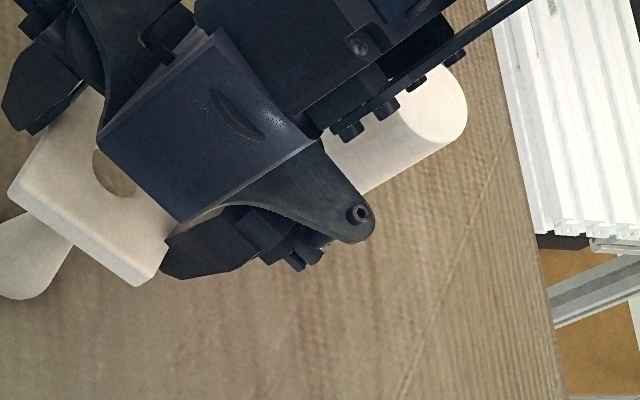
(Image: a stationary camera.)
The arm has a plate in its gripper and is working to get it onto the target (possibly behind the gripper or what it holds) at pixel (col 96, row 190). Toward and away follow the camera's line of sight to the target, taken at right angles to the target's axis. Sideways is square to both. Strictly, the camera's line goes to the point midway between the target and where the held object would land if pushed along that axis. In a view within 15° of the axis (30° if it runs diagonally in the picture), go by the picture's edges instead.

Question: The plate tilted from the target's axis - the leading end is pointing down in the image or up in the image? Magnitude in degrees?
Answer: 1° up
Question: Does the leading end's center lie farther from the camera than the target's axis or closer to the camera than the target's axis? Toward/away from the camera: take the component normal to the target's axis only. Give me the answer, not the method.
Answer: Farther
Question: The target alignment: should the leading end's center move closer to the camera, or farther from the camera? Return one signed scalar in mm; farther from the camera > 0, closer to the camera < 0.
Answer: -4
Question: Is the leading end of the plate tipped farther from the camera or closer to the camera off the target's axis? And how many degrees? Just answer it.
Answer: 1° closer
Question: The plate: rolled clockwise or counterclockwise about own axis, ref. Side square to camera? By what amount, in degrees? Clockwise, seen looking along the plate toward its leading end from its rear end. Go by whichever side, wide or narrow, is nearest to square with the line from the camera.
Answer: 18° counterclockwise
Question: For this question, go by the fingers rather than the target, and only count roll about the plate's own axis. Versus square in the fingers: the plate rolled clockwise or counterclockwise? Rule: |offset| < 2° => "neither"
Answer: Counterclockwise
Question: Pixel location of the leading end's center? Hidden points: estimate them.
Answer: (107, 180)
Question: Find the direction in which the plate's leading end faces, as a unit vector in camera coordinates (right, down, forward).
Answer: [-0.56, 0.34, 0.76]
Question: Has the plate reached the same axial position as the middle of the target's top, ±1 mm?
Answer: Yes
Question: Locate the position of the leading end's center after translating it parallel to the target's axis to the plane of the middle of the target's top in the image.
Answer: (106, 181)
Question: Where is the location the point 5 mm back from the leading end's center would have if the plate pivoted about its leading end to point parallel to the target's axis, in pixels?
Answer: (115, 174)
